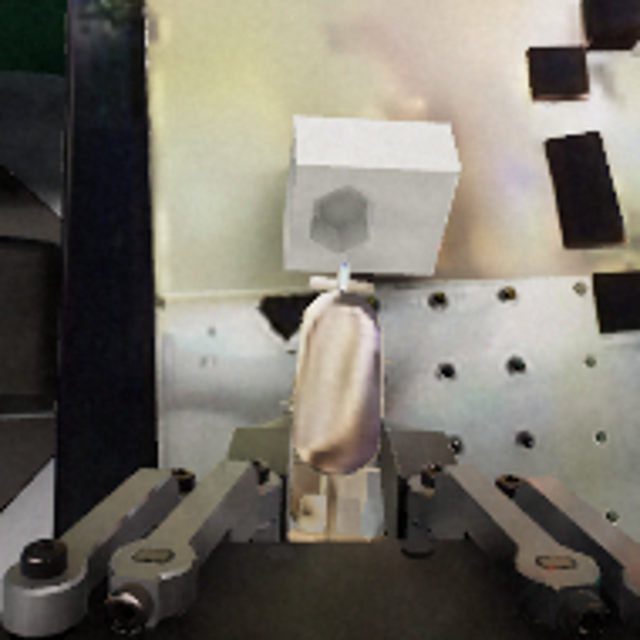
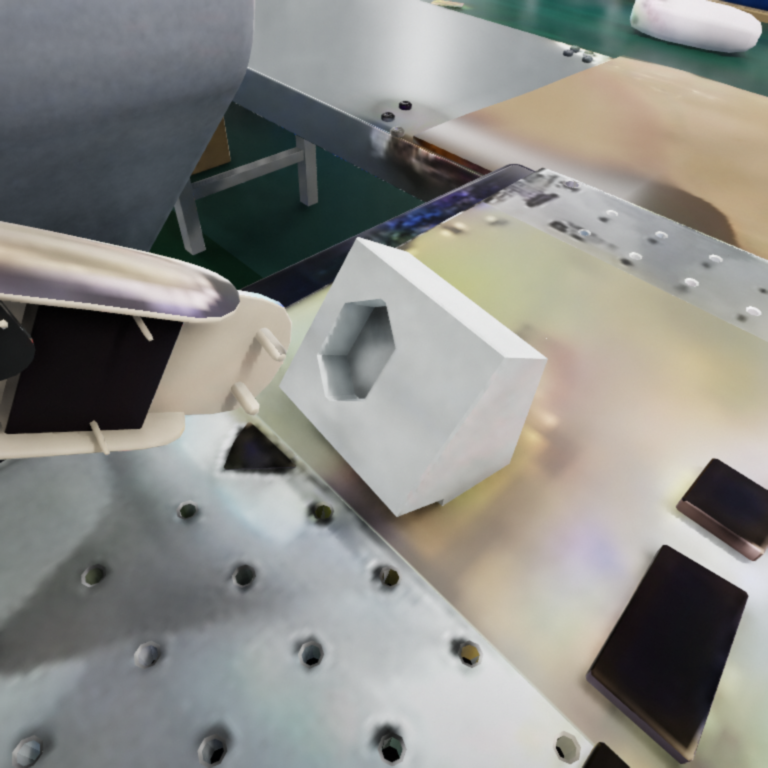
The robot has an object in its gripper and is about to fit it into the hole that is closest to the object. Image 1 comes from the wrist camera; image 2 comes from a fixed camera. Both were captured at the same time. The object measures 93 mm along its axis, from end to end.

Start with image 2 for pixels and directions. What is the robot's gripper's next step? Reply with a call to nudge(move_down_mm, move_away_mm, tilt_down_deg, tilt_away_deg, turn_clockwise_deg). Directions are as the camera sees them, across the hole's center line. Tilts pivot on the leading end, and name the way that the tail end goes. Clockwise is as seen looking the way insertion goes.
nudge(-2.3, -3.4, 2, -5, 0)

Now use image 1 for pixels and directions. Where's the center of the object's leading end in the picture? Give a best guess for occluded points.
(340, 278)

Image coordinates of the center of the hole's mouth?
(342, 220)

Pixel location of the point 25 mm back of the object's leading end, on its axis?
(336, 346)

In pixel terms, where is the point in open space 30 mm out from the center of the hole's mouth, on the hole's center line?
(348, 294)

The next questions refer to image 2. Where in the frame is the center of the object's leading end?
(281, 360)

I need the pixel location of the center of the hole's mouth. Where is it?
(354, 351)

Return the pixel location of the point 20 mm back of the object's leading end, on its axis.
(195, 354)

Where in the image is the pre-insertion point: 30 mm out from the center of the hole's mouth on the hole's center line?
(257, 348)

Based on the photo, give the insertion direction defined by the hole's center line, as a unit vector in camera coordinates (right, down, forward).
[0.59, -0.02, 0.81]

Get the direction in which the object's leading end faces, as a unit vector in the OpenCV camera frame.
[0.66, 0.02, 0.75]

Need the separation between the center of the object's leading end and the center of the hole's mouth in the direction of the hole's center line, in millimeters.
20.4

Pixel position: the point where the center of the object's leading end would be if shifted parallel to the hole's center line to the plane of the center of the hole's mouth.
(343, 361)

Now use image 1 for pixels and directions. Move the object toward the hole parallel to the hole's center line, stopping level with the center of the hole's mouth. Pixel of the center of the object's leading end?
(336, 229)
